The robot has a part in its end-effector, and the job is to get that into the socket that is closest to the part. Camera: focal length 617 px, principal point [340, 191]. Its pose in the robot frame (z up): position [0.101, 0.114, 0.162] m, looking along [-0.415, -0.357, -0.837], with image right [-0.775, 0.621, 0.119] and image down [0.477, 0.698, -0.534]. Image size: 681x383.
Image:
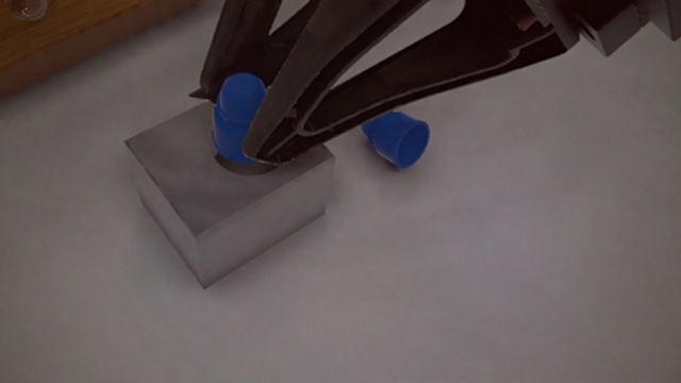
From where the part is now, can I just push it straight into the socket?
Yes. It's lined up and straight, so push it straight in.

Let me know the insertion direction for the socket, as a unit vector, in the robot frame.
[0.00, 0.00, -1.00]

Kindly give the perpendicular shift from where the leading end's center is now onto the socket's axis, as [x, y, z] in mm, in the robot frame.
[-1.8, -0.5, 0.0]

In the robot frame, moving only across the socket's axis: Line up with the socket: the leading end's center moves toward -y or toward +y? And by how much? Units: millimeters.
-y, 0.5 mm

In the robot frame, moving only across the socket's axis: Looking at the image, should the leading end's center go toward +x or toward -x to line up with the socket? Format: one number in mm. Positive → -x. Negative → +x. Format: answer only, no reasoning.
1.8

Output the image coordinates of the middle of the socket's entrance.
[250, 142]

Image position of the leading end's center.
[245, 136]

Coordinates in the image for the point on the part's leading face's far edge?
[245, 111]

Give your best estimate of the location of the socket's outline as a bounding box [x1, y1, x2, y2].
[209, 111, 290, 175]

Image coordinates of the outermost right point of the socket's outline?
[290, 142]

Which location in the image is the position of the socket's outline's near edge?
[250, 175]

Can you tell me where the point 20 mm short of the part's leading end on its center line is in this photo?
[243, 84]

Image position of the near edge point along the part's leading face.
[245, 163]

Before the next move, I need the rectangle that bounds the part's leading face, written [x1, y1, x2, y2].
[212, 111, 277, 163]

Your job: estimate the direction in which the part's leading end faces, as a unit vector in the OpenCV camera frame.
[-0.10, 0.53, 0.84]

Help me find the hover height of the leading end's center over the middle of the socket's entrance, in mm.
4.1 mm

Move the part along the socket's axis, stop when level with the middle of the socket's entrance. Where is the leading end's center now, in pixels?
[245, 146]

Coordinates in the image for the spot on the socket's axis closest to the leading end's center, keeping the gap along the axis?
[250, 132]
